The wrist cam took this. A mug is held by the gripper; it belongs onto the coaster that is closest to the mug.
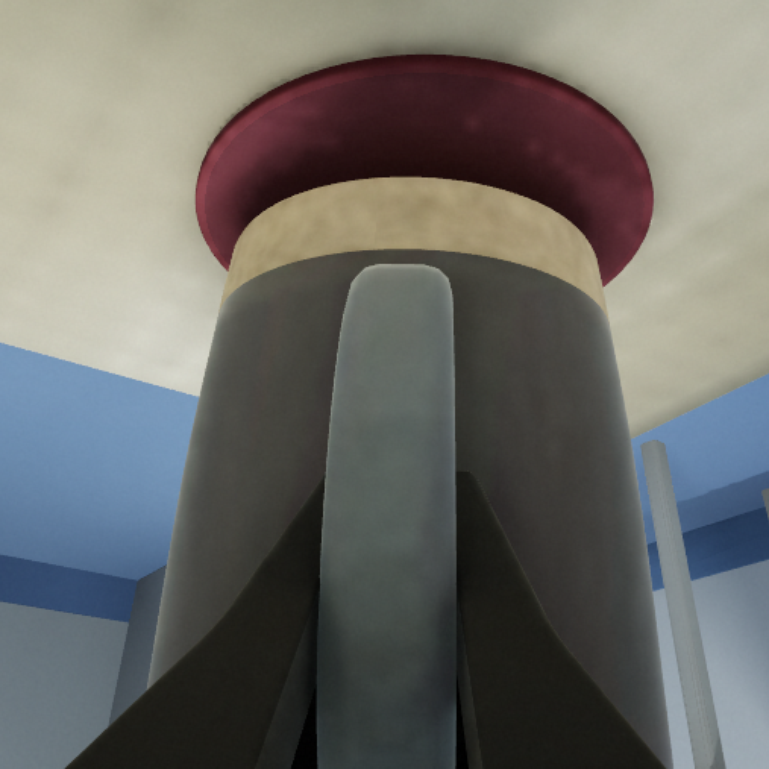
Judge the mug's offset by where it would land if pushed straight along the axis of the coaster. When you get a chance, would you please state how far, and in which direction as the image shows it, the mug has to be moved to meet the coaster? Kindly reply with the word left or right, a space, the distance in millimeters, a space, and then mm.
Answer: right 1.7 mm

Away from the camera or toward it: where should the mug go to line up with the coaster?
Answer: Toward it

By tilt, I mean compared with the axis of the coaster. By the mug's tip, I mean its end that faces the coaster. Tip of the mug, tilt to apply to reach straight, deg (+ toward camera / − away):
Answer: -7°
